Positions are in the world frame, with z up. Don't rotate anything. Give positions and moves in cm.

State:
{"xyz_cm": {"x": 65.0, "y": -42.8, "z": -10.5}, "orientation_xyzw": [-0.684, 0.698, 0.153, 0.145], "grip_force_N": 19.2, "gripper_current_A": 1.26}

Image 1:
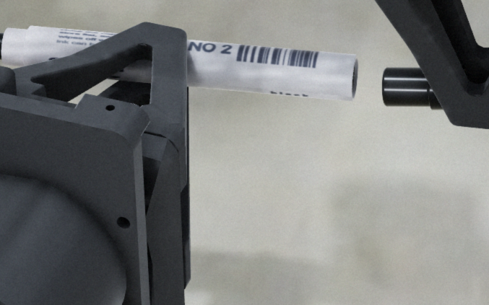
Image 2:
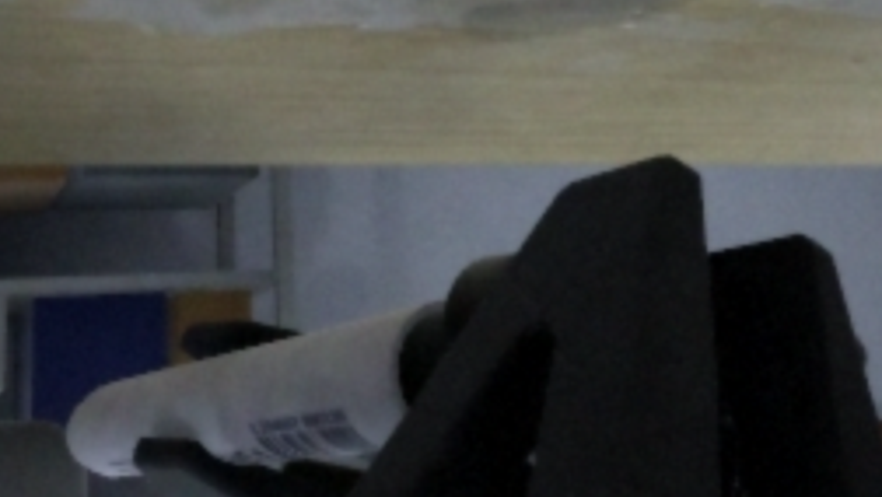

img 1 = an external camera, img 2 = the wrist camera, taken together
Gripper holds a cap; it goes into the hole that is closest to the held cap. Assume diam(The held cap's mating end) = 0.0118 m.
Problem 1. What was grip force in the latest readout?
19.2 N
